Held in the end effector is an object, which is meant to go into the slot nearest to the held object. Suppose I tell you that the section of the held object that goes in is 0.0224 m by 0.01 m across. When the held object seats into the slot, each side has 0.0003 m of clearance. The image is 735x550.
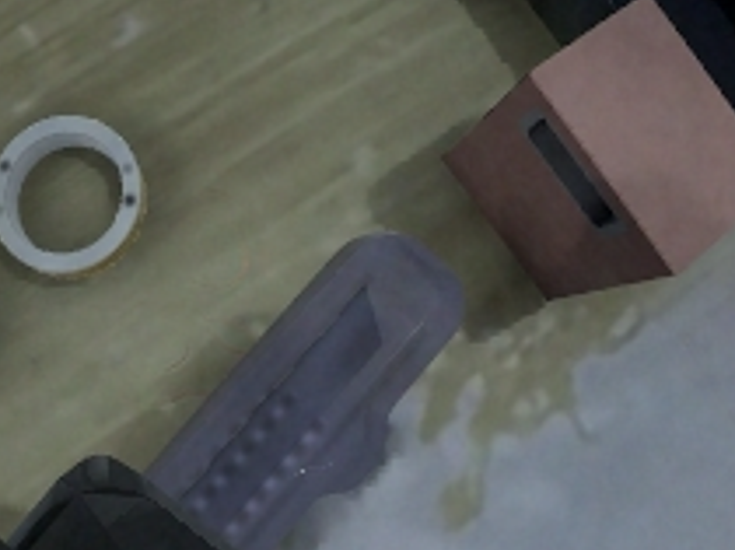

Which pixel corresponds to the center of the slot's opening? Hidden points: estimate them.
(570, 174)
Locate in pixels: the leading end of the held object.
(428, 256)
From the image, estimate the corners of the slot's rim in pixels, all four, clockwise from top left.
(524, 131), (543, 117), (619, 220), (596, 229)
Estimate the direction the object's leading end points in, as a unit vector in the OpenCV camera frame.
[0.62, -0.74, 0.25]
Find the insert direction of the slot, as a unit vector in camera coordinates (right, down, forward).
[0.76, -0.60, 0.25]
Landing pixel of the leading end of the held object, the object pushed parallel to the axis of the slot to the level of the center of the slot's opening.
(570, 148)
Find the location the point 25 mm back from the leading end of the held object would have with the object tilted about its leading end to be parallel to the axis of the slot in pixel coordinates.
(309, 348)
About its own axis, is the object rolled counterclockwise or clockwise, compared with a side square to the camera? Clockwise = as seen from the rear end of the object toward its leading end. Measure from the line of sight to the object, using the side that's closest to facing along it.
clockwise
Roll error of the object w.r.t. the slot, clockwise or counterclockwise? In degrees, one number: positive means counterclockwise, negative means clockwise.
-15.5
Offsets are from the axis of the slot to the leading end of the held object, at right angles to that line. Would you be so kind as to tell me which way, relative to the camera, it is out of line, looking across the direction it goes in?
Toward the camera
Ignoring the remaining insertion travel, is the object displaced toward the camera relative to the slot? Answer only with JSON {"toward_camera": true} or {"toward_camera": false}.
{"toward_camera": true}
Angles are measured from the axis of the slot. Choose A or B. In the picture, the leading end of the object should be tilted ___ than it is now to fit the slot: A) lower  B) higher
A
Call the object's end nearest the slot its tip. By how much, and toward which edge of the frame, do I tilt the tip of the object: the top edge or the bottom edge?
11.0° toward the bottom edge
